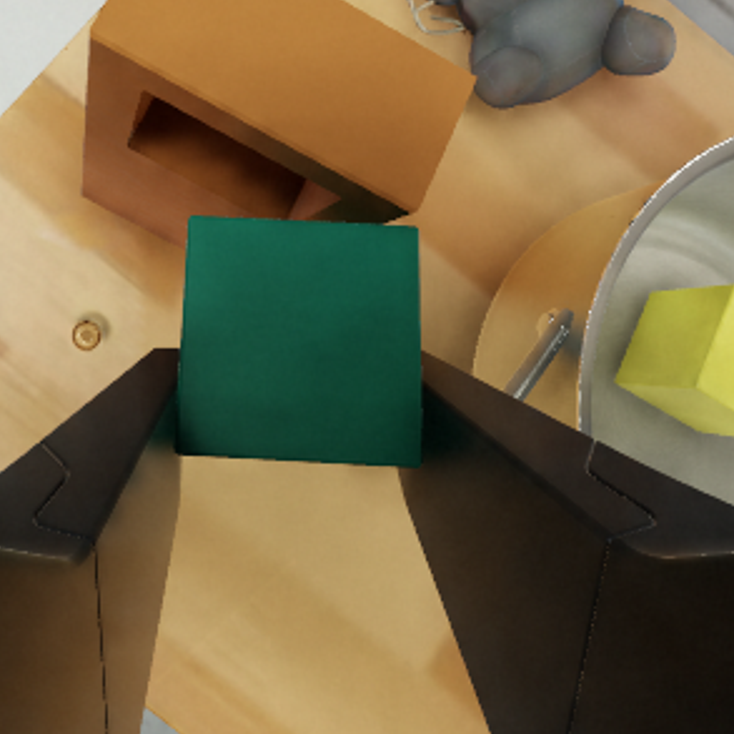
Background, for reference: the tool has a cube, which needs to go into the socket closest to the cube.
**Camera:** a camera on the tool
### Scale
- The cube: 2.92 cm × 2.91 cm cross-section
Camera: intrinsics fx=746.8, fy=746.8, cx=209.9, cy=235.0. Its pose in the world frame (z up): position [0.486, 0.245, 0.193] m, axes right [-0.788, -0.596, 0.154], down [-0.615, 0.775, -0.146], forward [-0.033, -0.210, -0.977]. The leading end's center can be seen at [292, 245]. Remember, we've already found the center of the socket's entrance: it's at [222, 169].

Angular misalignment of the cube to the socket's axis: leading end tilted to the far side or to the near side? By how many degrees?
2° to the far side

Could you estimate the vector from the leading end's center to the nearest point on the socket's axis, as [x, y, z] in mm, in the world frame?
[13.4, 2.5, -6.7]

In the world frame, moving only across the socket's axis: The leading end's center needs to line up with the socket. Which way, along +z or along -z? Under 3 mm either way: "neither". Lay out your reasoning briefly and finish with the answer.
Move right ≈ -14.3 mm, along [-0.98, -0.18, 0.11]
Move to the far side ≈ 5.1 mm, along [-0.11, -0.02, -0.99]
z: -14.3 × 0.11 + 5.1 × -0.99 = -6.6 mm
=> -z

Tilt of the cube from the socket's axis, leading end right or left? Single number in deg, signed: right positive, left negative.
-23

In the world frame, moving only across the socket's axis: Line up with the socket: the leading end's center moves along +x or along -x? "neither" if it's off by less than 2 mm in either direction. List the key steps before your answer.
Move right ≈ -14.3 mm, along [-0.98, -0.18, 0.11]
Move to the far side ≈ 5.1 mm, along [-0.11, -0.02, -0.99]
x: -14.3 × -0.98 + 5.1 × -0.11 = 13.5 mm
=> +x

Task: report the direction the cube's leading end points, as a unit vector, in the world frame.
[0.55, -0.83, -0.08]

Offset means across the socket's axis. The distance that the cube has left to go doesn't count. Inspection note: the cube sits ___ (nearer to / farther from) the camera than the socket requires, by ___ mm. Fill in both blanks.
Nearer to, 5.1 mm

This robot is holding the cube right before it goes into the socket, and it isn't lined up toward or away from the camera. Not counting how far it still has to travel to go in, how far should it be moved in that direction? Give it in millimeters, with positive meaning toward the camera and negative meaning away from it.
-5.1 mm

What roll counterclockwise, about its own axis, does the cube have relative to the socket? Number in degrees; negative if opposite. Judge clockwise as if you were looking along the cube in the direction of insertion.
12
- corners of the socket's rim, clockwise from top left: [142, 89], [343, 198], [282, 230], [126, 146]
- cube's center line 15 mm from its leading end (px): [289, 349]
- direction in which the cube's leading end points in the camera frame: [0.05, -0.97, 0.24]
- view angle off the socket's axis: 74°
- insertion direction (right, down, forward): [0.44, -0.88, 0.20]
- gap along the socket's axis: 7.1 mm
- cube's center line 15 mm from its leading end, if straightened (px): [247, 338]
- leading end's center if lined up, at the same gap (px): [202, 209]
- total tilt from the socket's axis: 23°
